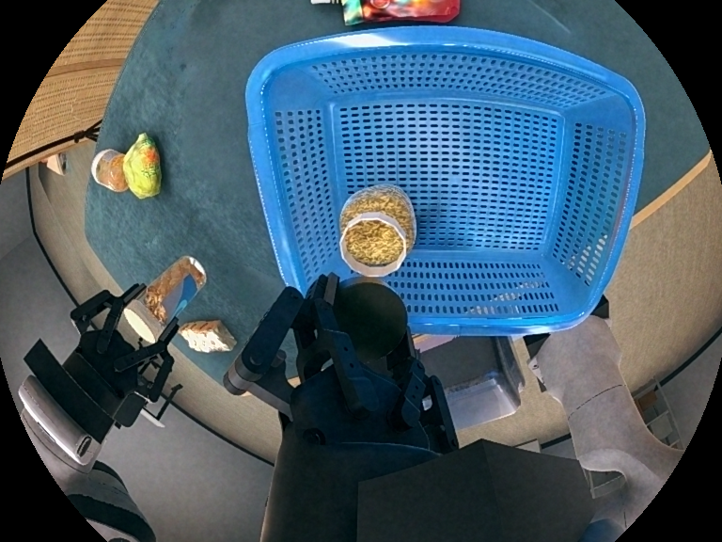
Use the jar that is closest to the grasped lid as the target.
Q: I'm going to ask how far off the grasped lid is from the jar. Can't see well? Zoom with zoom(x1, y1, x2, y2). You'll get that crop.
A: zoom(260, 140, 490, 370)
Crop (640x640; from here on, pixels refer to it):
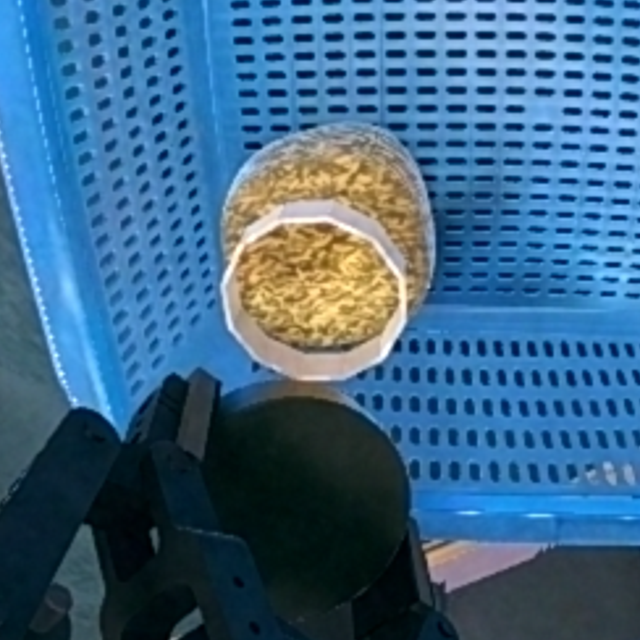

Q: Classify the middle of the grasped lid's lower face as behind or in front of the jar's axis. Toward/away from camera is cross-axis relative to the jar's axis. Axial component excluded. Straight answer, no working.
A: Behind

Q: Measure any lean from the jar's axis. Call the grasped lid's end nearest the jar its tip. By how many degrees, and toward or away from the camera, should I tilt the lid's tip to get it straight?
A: 21.8 degrees, toward the camera.

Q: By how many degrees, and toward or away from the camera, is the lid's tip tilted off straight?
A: 21.8 degrees, away from the camera.

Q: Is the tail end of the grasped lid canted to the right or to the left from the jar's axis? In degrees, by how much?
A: Right, 15.8°

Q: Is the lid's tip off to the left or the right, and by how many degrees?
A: The left, 15.8°

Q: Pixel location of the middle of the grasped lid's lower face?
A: [278, 490]

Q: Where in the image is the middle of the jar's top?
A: [312, 303]

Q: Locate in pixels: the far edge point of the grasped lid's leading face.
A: [264, 590]

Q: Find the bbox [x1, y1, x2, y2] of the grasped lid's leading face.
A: [160, 377, 390, 589]

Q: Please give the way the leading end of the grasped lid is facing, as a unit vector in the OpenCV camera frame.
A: [-0.18, -0.26, 0.95]

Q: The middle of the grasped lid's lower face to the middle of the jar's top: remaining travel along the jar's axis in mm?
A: 50.9 mm

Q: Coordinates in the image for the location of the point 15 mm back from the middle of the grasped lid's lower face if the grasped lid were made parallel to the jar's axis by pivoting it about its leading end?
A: [268, 530]

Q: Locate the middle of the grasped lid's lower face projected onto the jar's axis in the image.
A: [286, 401]
